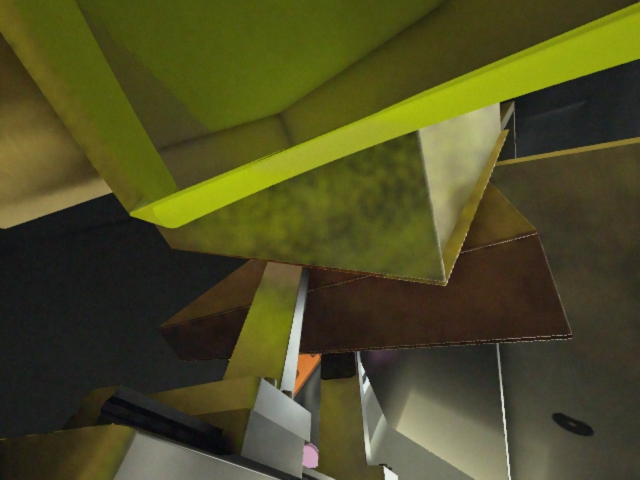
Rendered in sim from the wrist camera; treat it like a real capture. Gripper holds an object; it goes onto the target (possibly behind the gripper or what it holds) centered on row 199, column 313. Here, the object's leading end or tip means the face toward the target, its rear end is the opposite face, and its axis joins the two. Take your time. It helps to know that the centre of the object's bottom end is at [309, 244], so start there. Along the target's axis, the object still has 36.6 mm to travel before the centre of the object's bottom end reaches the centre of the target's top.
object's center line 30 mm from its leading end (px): [324, 272]
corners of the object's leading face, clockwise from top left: [155, 328], [266, 247], [466, 157], [537, 229]
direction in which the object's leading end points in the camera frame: [-0.48, -0.86, -0.19]
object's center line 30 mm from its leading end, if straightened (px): [320, 271]
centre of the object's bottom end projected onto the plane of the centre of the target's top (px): [292, 207]
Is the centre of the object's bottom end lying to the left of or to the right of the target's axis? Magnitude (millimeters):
left, 18.6 mm
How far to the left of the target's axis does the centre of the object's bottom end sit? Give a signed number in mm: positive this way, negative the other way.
18.6
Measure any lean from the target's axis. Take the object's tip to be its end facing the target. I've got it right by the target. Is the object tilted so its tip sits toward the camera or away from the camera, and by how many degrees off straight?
Tip away from the camera, 11°
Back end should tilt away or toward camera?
away
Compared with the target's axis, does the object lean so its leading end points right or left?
left
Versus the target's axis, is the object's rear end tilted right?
yes
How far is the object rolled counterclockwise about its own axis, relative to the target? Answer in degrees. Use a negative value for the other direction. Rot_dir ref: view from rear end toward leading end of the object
-17
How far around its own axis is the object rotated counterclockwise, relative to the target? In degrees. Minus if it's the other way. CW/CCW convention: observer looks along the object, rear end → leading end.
-17
